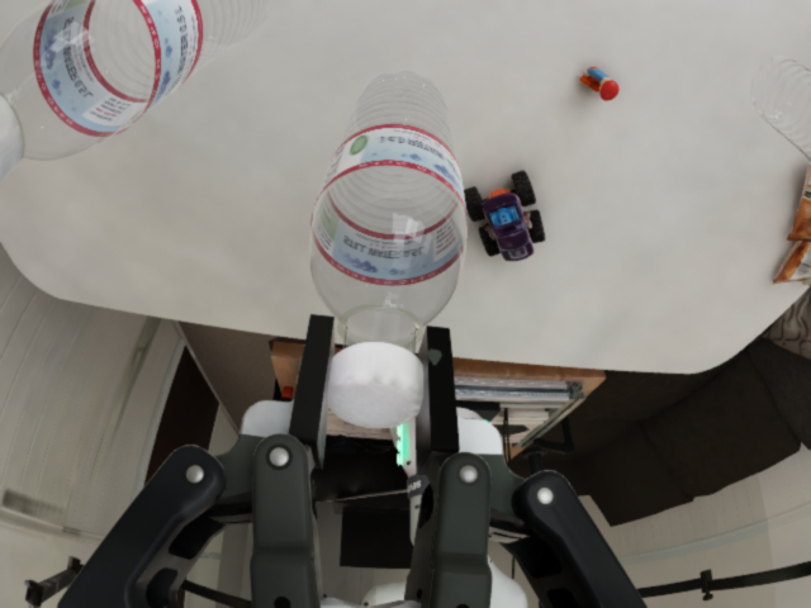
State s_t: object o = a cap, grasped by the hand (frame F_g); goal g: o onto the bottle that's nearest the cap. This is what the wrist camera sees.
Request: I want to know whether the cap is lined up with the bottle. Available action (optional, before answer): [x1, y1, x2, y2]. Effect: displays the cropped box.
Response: [290, 300, 460, 470]
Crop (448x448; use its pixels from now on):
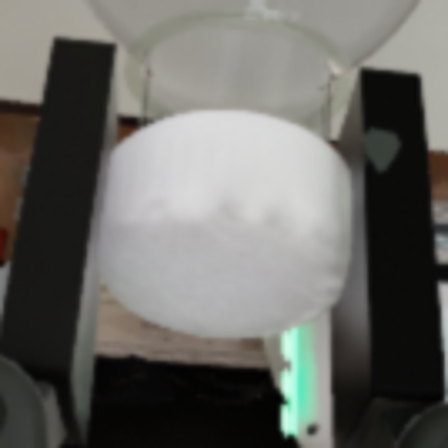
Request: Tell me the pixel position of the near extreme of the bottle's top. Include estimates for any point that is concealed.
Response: (236, 102)
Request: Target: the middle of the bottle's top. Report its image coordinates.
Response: (233, 155)
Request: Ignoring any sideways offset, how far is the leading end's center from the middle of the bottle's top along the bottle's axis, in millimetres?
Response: 6 mm
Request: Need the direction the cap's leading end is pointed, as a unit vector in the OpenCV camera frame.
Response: [-0.01, -0.67, 0.75]
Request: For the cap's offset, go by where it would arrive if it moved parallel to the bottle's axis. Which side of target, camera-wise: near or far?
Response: Near.
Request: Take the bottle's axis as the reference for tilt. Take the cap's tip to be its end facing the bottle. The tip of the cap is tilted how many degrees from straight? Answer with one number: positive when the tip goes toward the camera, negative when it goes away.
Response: -10°
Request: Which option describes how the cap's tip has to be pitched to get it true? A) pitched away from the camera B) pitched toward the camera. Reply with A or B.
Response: B
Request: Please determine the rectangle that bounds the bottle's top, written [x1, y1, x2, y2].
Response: [136, 102, 329, 200]
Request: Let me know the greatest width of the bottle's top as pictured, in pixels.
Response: 193 px
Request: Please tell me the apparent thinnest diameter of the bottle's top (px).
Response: 96 px
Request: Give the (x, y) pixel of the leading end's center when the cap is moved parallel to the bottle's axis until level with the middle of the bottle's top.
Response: (230, 148)
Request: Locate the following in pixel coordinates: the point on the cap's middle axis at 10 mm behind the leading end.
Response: (224, 267)
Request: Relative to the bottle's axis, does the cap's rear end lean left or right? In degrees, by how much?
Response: Right, 1°
